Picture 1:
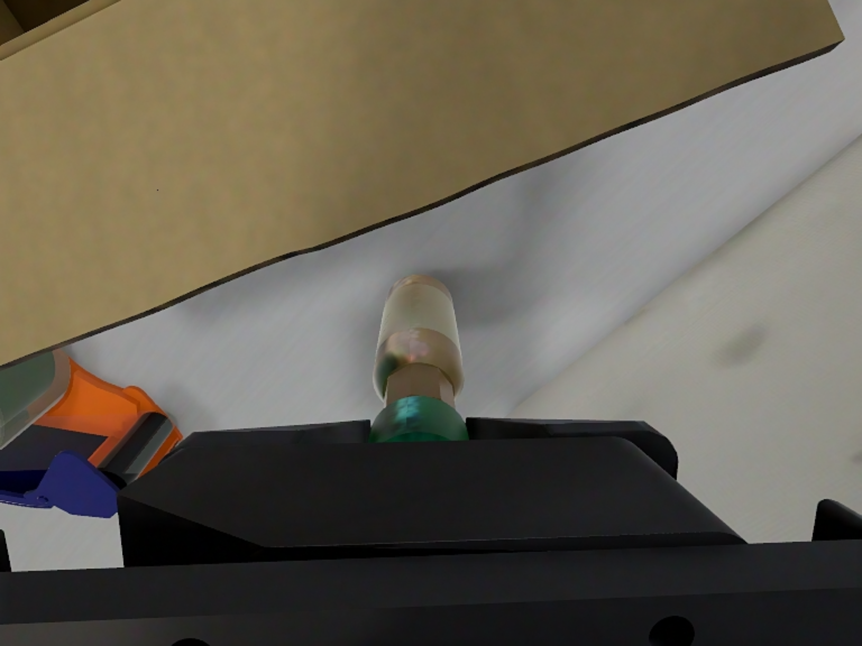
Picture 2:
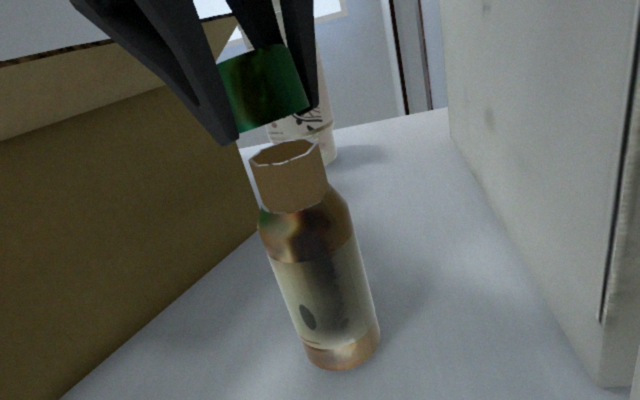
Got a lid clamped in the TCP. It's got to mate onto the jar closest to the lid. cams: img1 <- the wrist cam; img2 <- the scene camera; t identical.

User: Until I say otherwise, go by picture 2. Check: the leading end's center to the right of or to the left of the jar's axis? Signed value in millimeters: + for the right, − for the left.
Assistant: -2
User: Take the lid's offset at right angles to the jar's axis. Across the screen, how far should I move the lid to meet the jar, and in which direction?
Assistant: 2 mm to the right
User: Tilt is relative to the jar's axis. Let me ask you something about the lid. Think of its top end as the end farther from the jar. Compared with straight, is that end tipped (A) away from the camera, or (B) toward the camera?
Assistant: A
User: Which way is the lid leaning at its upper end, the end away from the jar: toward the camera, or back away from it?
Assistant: Back away from it
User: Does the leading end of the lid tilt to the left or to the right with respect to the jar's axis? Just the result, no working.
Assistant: right
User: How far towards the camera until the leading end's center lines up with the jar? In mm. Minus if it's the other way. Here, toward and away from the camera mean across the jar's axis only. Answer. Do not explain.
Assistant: 3
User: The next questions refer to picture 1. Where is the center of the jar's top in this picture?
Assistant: (418, 424)
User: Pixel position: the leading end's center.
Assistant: (419, 439)
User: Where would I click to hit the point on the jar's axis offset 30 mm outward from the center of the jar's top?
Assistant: (420, 493)
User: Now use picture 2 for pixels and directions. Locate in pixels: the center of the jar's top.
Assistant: (282, 151)
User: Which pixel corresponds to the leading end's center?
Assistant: (268, 120)
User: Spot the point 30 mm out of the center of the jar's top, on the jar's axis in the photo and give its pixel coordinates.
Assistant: (257, 69)
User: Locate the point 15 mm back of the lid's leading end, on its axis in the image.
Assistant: (253, 80)
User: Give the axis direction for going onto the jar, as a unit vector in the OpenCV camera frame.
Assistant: [0.24, 0.87, 0.42]
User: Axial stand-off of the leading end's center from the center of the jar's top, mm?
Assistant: 12 mm
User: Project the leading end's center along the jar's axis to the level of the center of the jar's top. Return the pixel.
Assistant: (277, 150)
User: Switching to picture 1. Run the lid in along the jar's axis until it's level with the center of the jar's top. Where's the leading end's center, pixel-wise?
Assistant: (418, 416)
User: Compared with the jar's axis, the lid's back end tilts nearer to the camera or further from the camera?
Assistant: nearer
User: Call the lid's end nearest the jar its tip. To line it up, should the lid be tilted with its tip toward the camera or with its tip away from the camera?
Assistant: Tilt it 10° with its tip toward the camera.
